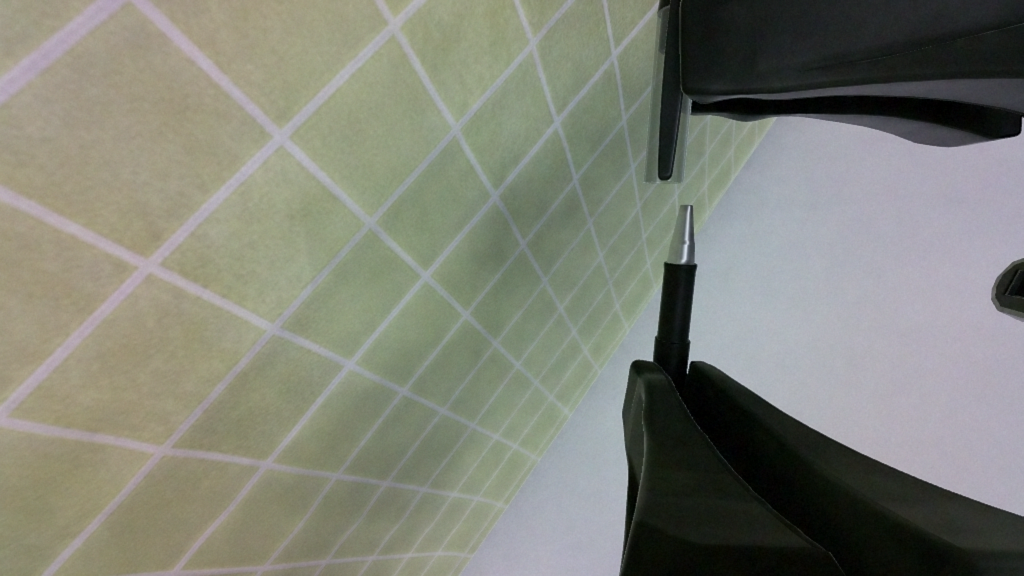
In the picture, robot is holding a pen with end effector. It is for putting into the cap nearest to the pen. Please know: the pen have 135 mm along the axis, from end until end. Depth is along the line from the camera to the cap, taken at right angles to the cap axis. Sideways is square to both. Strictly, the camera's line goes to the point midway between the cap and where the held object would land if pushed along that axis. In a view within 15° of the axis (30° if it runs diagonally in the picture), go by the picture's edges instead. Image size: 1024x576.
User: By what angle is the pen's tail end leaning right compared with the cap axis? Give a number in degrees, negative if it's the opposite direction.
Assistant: 0
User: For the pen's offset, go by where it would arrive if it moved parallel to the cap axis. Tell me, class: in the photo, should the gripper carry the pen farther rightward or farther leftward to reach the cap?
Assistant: It should carry it farther leftward.
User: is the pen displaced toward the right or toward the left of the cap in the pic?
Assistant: toward the right
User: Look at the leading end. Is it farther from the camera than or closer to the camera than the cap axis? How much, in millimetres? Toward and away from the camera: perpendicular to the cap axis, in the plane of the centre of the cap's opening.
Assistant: Hard to tell from this view: probably between 1 mm farther and 17 mm farther. I'd look again from closer, or from another side.
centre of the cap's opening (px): (663, 182)
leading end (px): (686, 204)
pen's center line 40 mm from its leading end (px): (671, 350)
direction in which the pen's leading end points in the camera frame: [0.03, -0.98, -0.18]
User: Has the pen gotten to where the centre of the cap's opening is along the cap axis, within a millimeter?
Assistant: no
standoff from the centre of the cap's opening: 5 mm
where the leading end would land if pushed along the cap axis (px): (688, 184)
